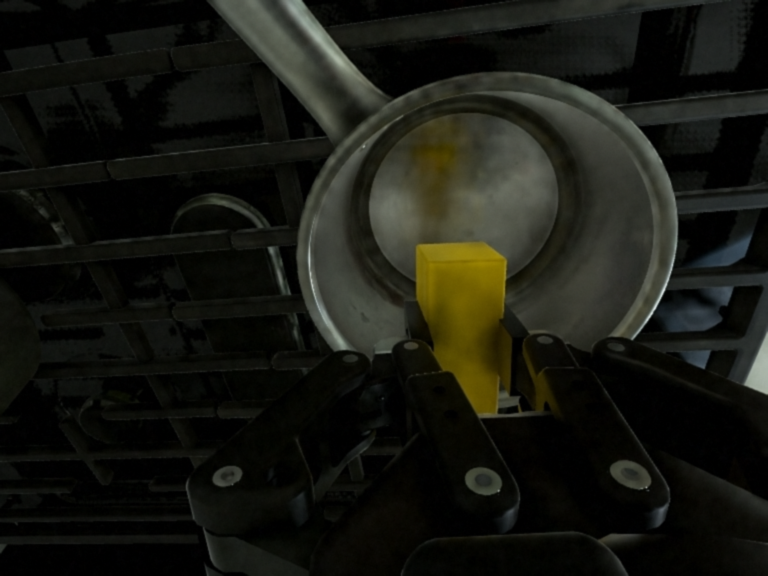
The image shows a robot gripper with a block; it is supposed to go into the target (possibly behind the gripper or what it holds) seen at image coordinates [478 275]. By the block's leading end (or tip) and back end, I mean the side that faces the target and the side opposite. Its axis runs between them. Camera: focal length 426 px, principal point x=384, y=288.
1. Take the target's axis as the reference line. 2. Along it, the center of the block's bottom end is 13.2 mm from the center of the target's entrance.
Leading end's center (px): x=448, y=332
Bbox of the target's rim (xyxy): [311, 88, 660, 397]
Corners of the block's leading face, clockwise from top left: x=415, y=243, x=484, y=240, x=476, y=408, x=416, y=412
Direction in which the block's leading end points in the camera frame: [-0.06, -0.31, 0.95]
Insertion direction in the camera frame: [0.06, -0.52, 0.85]
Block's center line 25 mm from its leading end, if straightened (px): x=452, y=373
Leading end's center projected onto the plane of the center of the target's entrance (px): x=446, y=314
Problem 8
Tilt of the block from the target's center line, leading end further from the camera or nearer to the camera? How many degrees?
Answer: Further, 11°
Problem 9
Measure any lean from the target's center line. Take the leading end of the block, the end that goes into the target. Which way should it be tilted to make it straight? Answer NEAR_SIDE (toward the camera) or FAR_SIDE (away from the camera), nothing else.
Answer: NEAR_SIDE
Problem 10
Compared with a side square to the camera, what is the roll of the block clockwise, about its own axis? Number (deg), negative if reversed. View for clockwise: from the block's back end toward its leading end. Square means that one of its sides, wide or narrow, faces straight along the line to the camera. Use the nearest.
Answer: 25
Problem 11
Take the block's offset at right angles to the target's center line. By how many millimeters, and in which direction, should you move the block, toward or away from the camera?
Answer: 17.4 mm toward the camera
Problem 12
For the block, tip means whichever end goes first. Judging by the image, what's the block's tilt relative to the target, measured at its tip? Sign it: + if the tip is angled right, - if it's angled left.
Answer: -10°
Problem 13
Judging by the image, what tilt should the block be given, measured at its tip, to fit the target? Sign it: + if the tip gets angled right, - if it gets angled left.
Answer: 10°
